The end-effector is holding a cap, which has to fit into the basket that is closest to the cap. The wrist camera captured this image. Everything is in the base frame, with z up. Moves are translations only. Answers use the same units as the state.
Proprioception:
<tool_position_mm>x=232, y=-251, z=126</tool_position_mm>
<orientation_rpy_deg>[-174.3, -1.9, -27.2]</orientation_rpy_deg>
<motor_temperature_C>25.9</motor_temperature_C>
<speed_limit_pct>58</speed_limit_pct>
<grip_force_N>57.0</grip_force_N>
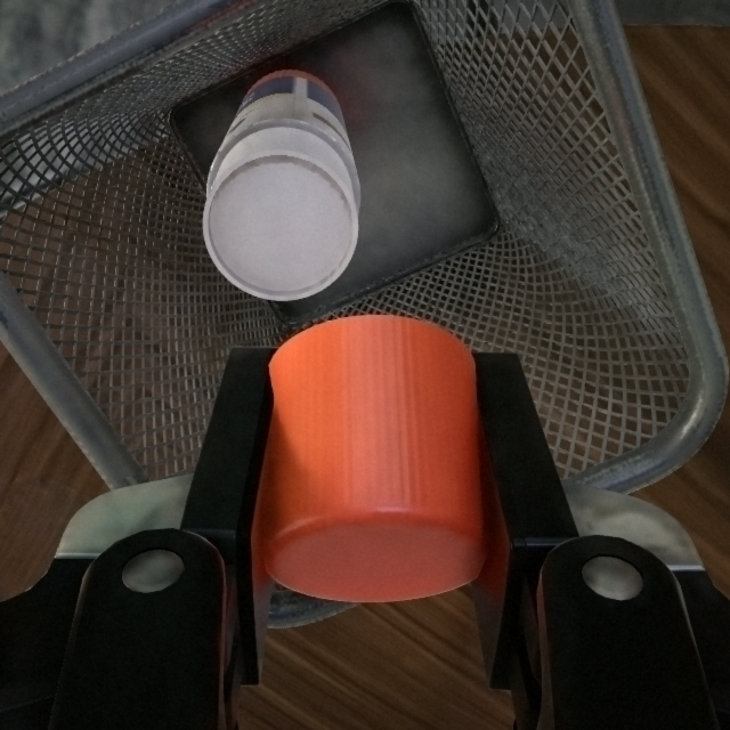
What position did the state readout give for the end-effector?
x=232, y=-251, z=126

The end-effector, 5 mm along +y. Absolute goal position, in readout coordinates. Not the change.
x=232, y=-246, z=126
